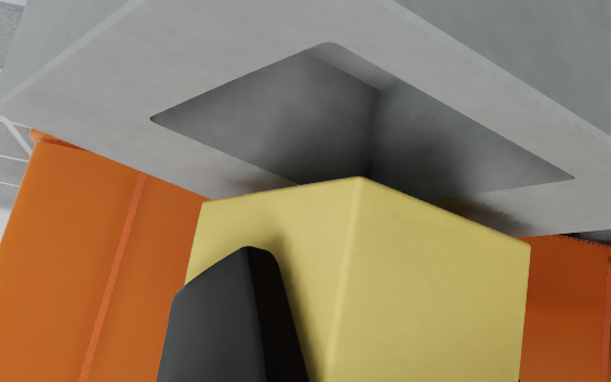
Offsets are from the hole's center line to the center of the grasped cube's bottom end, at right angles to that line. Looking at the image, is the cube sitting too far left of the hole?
No
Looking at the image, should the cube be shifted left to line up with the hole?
Yes
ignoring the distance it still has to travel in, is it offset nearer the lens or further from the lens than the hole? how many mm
further from the lens, 17.7 mm
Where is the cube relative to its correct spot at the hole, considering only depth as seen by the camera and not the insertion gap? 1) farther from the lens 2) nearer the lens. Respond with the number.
1
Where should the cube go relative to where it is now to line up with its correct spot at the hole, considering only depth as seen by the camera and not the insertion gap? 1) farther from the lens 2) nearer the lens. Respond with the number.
2
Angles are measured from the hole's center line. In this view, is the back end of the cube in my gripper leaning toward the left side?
No
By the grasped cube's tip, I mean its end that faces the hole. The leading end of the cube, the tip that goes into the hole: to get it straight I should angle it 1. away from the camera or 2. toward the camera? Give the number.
1
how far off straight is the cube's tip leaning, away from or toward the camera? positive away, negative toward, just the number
-3°
